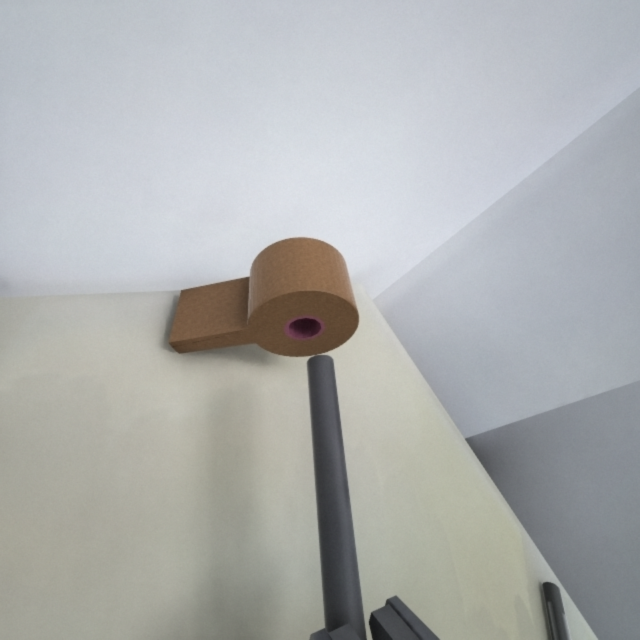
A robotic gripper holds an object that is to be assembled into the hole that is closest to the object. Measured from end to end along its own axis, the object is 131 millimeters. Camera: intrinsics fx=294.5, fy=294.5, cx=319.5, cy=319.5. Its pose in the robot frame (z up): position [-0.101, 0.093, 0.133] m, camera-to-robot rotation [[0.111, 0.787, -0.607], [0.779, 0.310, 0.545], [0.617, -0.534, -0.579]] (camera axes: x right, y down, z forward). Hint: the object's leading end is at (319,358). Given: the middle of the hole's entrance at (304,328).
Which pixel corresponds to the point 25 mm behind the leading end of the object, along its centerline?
(325,421)

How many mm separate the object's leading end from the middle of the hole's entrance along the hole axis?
20 mm

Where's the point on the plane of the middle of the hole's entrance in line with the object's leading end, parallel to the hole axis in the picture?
(315,320)

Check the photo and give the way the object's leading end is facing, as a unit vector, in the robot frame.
[-0.99, -0.06, 0.11]

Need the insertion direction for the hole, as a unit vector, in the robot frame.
[-1.00, 0.00, 0.00]

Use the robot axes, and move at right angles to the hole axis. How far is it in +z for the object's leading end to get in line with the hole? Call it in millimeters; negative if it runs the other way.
-7

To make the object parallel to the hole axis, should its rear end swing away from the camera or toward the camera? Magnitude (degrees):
7° toward

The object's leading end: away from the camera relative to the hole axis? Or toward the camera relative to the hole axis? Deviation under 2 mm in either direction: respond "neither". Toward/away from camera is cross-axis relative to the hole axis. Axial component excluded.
Toward
